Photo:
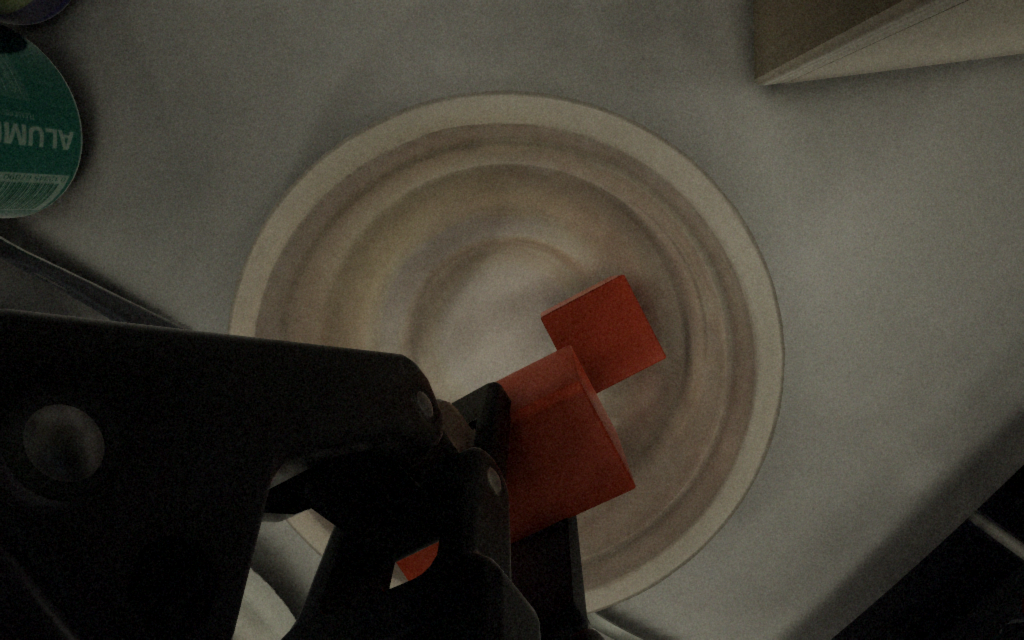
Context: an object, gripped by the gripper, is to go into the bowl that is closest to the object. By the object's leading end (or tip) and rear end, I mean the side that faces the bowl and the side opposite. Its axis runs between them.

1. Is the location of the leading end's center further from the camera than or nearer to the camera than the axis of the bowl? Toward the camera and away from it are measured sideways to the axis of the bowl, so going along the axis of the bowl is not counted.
Further

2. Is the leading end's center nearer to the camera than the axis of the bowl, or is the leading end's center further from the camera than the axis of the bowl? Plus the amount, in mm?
Further, 13.6 mm

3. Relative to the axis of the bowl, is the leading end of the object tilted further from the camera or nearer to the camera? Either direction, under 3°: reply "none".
none
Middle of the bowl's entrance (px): (501, 386)
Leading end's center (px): (498, 435)
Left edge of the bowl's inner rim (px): (253, 354)
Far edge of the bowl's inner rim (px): (473, 601)
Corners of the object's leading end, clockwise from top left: (382, 437), (570, 343), (617, 433), (433, 519)
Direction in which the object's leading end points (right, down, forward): [0.03, -0.23, 0.97]
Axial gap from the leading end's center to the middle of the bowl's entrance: 2.0 mm
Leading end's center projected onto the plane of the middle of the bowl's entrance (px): (499, 432)
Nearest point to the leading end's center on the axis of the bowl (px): (500, 389)
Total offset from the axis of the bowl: 13.6 mm
